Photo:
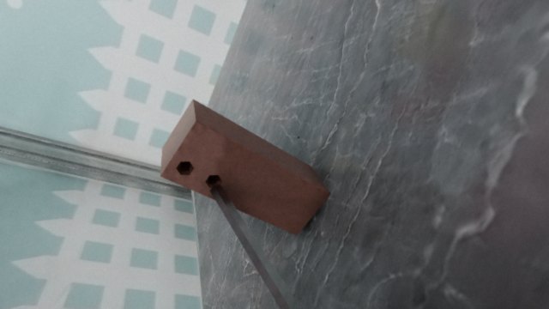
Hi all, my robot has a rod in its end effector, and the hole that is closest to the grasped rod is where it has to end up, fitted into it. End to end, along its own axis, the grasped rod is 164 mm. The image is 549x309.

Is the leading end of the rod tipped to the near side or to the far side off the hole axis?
Near side
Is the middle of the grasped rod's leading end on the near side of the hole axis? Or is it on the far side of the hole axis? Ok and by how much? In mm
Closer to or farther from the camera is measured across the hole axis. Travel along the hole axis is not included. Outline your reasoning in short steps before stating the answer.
Leading end at (216,189), hole at (213,181)
Gap along the axis ≈ 2.5 mm
Pushed straight in, it lands at (215,186)
Its miss has a component of 5.1 px to the far side
Scale that way ≈ 2.2 px/mm
Offset = 5.1 / 2.2 = 2.3 mm
Answer: Far side, 2.3 mm
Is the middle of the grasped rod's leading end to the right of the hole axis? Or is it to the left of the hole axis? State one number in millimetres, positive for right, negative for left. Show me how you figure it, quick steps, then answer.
Leading end at (216,189), hole at (213,181)
Gap along the axis ≈ 2.5 mm
Pushed straight in, it lands at (215,186)
Its miss has a component of 1.1 px right
Scale that way ≈ 2.64 px/mm
Offset = 1.1 / 2.64 = 0.4 mm
Answer: 0.4
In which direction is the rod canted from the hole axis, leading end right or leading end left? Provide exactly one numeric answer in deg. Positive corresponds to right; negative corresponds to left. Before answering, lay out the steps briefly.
Leading end at (216,189)
50 mm back along its center line: (278,289)
If it were straight, that would be at (237,295)
The difference has a component of 43.1 px right
At about 3.85 px/mm, that's 43.1 / 3.85 = 11.2 mm
Its tail end leans asin(11.2 / 50) = 13° that way, so its leading end points left
Answer: -13
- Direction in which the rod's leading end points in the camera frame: [-0.47, -0.46, 0.76]
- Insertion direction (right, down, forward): [-0.25, -0.45, 0.86]
